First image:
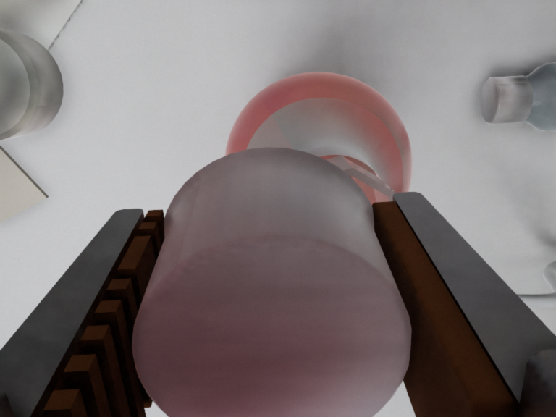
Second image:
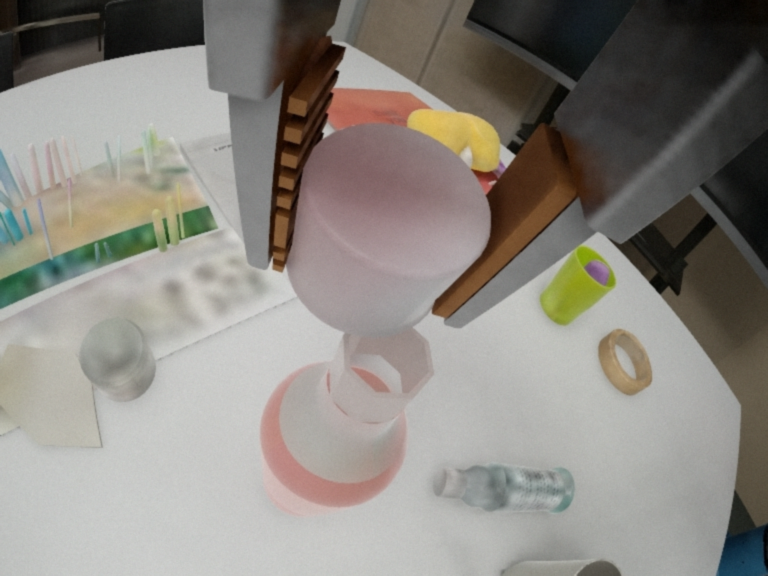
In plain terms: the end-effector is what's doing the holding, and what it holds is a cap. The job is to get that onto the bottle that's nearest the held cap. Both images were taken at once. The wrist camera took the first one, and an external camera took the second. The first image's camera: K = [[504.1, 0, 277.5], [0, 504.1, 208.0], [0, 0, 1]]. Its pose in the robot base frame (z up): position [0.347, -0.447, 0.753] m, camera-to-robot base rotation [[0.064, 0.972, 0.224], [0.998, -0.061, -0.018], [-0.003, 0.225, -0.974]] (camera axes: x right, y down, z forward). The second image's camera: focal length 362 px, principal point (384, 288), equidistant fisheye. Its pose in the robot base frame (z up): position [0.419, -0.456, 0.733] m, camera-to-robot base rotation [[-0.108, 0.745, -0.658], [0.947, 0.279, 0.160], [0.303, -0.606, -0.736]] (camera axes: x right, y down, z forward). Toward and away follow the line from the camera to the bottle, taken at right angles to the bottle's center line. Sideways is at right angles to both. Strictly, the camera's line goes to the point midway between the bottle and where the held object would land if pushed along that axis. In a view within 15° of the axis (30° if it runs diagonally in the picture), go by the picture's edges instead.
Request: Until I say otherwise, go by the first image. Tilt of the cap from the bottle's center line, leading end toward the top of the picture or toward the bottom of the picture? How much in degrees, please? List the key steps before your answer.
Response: Leading end at (270, 251)
20 mm back along its center line: (272, 346)
If it were straight, that would be at (267, 309)
The difference has a component of 38.7 px toward the bottom of the picture
At about 8.59 px/mm, that's 38.7 / 8.59 = 4.5 mm
Its back end leans asin(4.5 / 20) = 13° that way, so its leading end points toward the top of the picture
So: 13° up
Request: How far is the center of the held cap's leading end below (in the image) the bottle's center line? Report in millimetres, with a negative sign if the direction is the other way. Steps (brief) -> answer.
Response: Leading end at (270, 251), bottle at (342, 230)
Gap along the axis ≈ 24.5 mm
Pushed straight on, it lands at (273, 211)
Its miss has a component of 18.0 px toward the top of the picture
Scale that way ≈ 5.03 px/mm
Offset = 18.0 / 5.03 = 3.6 mm
So: -3.6
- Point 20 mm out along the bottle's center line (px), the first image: (358, 264)
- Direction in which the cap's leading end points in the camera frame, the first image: [-0.02, -0.44, 0.90]
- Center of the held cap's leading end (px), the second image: (367, 259)
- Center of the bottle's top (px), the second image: (389, 354)
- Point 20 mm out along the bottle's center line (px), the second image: (420, 308)
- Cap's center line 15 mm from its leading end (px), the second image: (390, 214)
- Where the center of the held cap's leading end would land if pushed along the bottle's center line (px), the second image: (340, 325)
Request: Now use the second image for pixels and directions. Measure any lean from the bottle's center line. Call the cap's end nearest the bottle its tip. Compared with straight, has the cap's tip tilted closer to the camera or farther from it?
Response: Farther from the camera.
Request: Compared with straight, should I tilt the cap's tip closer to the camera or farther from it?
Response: Closer to the camera.
